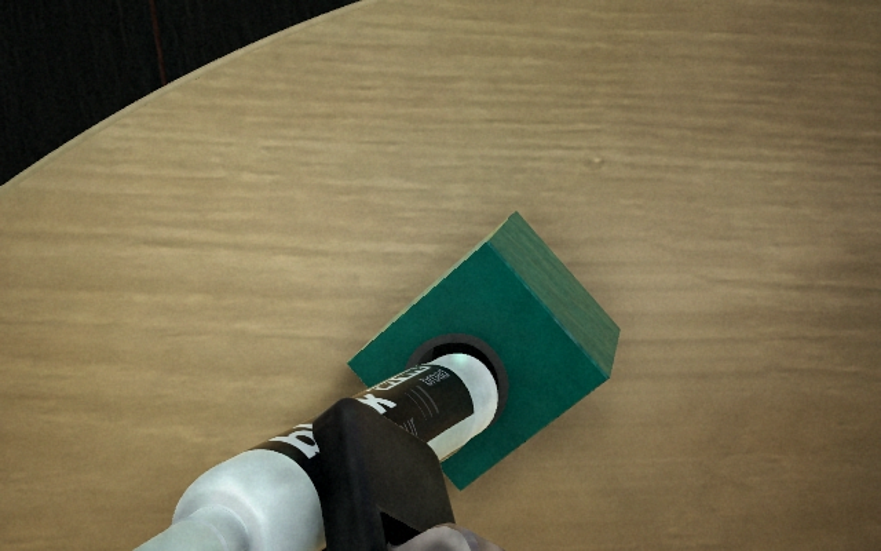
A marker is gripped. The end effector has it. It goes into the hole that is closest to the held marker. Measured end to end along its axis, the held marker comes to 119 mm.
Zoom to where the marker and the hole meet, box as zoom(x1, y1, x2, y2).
zoom(350, 270, 580, 500)
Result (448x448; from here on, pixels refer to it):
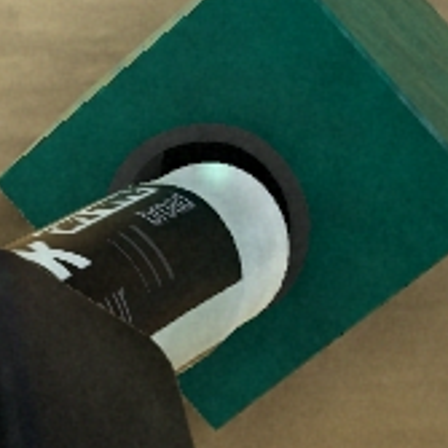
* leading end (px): (208, 243)
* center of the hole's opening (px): (202, 223)
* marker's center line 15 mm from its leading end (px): (161, 271)
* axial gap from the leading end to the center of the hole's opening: 9.8 mm
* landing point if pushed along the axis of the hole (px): (227, 212)
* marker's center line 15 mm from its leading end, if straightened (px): (175, 295)
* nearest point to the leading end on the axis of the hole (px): (182, 254)

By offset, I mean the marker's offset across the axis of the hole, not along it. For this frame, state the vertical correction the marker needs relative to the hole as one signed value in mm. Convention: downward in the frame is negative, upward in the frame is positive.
-1.5 mm

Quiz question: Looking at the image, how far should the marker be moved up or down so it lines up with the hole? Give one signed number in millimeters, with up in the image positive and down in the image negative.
-1.5 mm

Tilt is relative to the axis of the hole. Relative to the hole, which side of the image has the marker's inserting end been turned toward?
Right

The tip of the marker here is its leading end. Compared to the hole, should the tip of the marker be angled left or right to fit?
Left.

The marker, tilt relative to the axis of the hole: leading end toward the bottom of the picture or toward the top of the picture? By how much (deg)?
9° down

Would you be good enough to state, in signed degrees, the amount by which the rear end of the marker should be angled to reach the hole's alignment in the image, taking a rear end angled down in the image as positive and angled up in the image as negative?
+9°

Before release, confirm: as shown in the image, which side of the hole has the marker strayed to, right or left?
Right
